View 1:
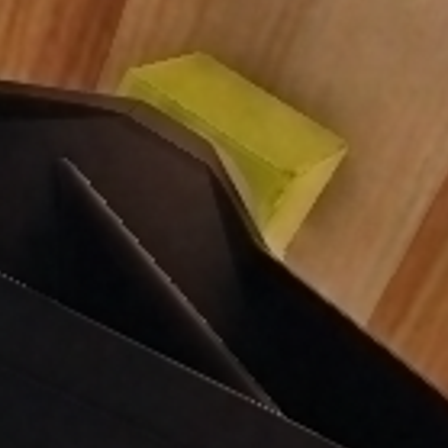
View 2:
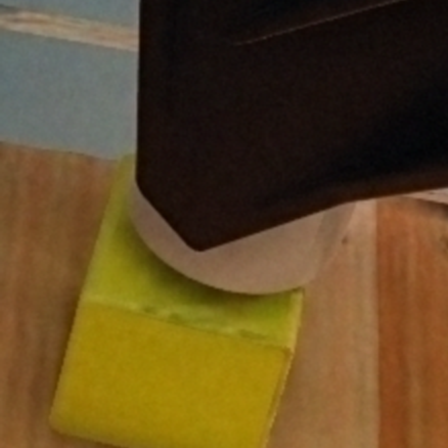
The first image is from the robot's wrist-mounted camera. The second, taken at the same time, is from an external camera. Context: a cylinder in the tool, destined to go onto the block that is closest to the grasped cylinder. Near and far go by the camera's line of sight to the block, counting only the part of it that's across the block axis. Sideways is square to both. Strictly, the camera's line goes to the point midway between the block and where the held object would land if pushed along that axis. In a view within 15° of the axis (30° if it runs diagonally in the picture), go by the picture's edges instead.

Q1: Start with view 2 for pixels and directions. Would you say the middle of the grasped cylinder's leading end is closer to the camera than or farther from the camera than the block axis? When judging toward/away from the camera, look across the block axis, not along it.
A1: farther

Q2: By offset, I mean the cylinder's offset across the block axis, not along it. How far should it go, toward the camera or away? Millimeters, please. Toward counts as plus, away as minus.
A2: +0.7 mm

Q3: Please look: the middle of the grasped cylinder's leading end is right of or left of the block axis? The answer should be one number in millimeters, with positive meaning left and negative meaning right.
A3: -2.3

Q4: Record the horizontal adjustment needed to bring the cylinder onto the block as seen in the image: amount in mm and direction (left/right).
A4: 2.3 mm left

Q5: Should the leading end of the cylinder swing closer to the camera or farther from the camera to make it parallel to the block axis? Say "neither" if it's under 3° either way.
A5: neither
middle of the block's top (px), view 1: [160, 206]
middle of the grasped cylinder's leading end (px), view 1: [158, 222]
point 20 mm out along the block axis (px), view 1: [96, 241]
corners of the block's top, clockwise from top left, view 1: [123, 69], [292, 172], [196, 338], [47, 236]
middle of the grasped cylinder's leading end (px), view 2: [234, 217]
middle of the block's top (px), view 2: [208, 245]
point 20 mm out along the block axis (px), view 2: [238, 140]
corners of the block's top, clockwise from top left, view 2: [123, 148], [320, 198], [297, 347], [84, 297]
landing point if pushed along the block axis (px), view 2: [225, 246]
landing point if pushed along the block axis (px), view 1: [175, 212]

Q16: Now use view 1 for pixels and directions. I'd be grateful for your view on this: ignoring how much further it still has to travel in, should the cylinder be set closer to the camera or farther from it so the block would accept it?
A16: farther
